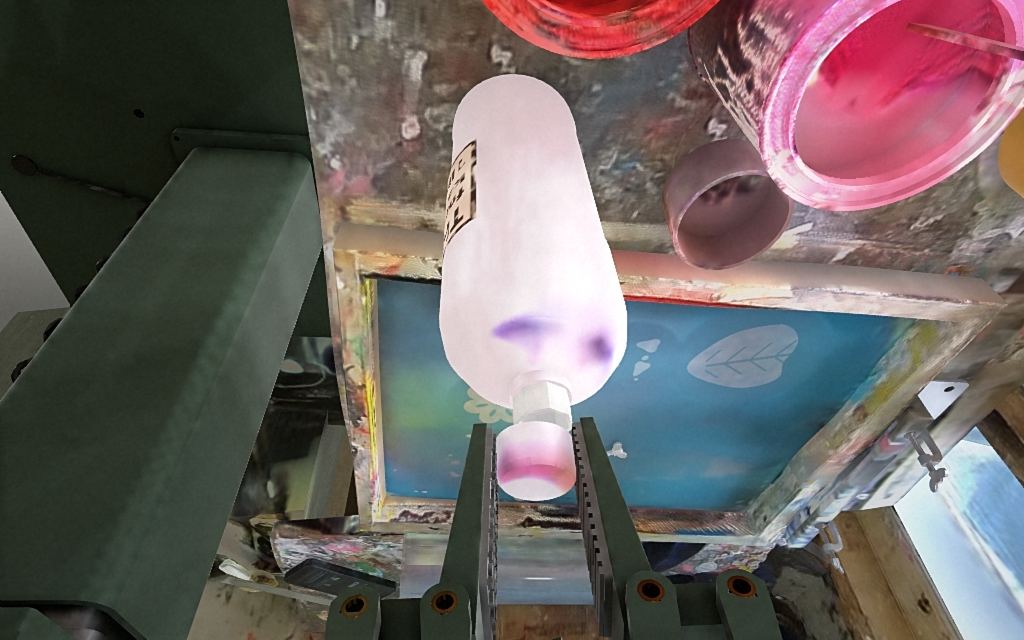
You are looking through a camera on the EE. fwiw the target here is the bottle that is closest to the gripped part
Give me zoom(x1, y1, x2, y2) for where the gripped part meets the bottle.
zoom(440, 360, 590, 510)
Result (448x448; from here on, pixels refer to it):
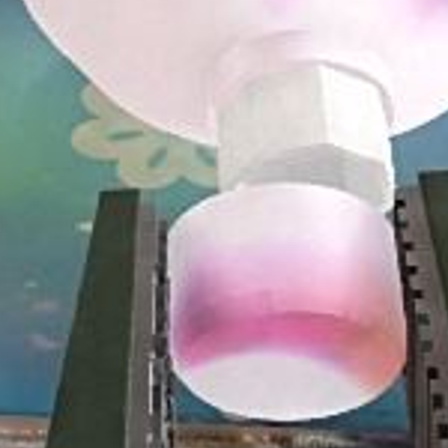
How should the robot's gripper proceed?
Shift the gripped part 3.8 mm right and 4.9 mm away from the camera. Then slide it straight on.
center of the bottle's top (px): [308, 197]
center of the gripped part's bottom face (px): [281, 249]
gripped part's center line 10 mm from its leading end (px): [286, 322]
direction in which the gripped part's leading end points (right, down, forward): [-0.03, -0.69, 0.72]
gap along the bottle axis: 10.6 mm
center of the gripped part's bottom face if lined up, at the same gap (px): [314, 269]
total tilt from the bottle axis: 0°
